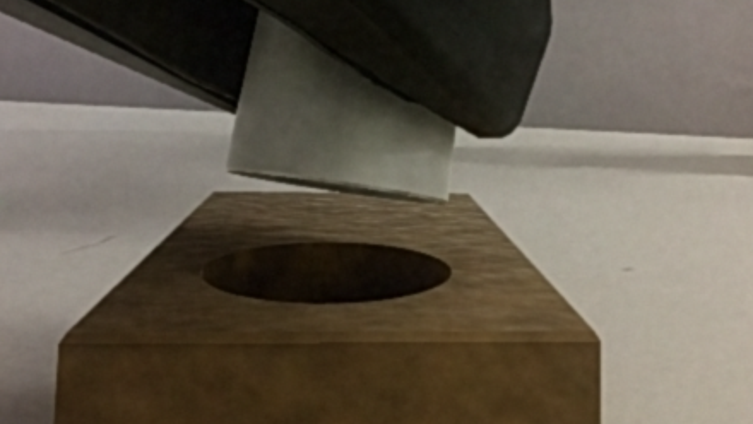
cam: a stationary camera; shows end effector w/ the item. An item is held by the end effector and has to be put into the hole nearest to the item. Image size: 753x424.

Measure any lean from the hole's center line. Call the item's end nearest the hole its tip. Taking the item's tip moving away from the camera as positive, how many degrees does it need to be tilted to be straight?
10.4°
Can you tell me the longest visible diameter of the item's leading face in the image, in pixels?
226
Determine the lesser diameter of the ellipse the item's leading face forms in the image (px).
9
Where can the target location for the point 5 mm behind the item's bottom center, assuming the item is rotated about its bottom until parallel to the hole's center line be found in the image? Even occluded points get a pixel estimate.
[338, 130]
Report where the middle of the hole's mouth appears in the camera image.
[328, 268]
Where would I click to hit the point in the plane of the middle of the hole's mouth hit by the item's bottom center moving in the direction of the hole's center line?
[334, 268]
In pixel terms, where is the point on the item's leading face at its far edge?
[333, 191]
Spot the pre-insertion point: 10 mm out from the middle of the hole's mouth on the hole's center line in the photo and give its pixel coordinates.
[331, 152]
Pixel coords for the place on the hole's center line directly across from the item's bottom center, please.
[330, 188]
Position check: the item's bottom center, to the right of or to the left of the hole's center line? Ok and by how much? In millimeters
0.5 mm right
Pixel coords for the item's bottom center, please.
[336, 188]
